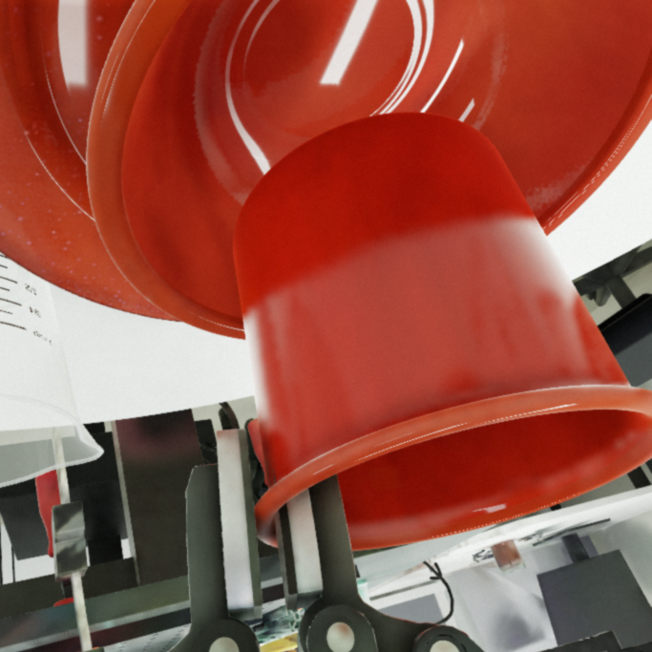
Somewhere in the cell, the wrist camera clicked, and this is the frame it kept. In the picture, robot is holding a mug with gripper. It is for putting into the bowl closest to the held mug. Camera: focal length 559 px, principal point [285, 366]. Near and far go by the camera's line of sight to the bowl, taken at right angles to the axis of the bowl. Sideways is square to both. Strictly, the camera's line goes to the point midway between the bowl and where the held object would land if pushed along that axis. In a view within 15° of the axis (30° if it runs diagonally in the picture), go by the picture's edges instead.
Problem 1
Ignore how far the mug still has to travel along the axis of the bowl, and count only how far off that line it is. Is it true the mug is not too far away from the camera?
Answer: No

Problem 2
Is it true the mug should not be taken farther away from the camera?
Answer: Yes

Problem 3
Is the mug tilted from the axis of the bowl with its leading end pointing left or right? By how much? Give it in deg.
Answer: 4.7 degrees right

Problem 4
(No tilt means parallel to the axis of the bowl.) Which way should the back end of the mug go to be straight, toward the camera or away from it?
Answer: Away from the camera, by 3.7°.

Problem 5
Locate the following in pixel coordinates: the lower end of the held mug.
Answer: [366, 229]

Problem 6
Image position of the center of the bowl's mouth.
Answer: [389, 181]

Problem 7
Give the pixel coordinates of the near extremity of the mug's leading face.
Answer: [314, 131]

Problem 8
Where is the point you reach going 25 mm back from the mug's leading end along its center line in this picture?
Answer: [389, 296]

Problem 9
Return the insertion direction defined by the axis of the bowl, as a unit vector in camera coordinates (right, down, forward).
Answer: [-0.27, -0.85, 0.46]

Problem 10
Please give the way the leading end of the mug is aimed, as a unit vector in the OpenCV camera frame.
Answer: [-0.17, -0.85, 0.49]

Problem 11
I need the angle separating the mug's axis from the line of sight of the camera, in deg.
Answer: 49.5

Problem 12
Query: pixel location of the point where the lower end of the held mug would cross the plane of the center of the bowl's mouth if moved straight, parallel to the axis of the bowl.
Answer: [358, 211]

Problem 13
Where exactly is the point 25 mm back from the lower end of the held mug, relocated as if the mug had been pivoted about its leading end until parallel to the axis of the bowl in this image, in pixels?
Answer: [397, 296]

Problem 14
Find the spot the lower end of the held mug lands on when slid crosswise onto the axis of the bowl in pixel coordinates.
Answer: [398, 198]

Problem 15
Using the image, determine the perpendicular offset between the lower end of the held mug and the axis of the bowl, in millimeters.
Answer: 12.8
